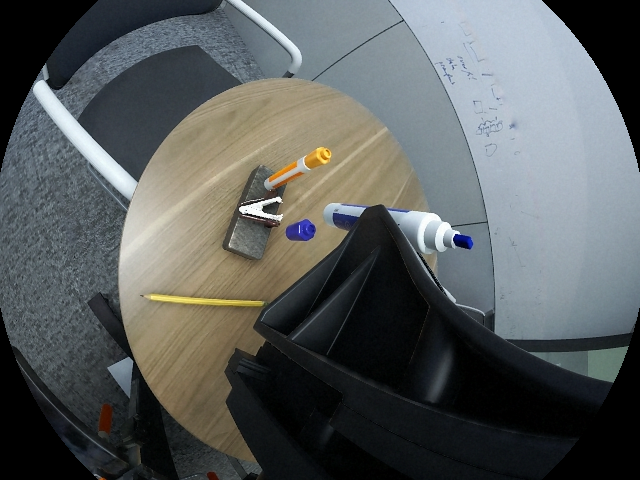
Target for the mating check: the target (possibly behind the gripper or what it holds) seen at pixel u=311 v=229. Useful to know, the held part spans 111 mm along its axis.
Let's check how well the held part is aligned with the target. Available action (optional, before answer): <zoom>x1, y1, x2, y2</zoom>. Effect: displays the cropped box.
<zoom>270, 170, 380, 280</zoom>
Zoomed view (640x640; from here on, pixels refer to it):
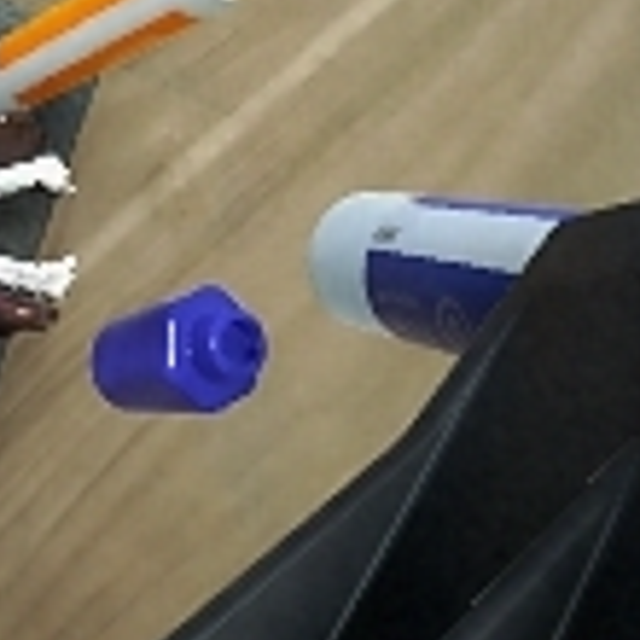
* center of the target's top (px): (240, 343)
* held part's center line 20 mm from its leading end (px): (446, 274)
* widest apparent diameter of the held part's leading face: 136 px
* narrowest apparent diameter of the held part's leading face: 120 px
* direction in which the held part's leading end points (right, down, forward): [-0.40, -0.18, 0.90]
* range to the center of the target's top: 19.3 cm
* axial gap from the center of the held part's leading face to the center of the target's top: 30.5 mm
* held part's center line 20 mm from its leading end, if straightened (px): (485, 232)
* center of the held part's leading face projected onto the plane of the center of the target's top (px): (221, 294)
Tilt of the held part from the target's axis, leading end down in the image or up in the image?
up
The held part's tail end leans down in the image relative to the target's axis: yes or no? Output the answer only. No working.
yes
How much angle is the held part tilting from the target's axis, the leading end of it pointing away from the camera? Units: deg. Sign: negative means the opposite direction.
20.3
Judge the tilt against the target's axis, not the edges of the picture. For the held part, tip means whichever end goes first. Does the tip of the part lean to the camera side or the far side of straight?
It leans to the far side, by 20.3°.
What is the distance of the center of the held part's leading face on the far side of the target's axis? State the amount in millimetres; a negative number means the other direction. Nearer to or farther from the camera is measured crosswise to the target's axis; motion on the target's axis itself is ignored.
-1.6
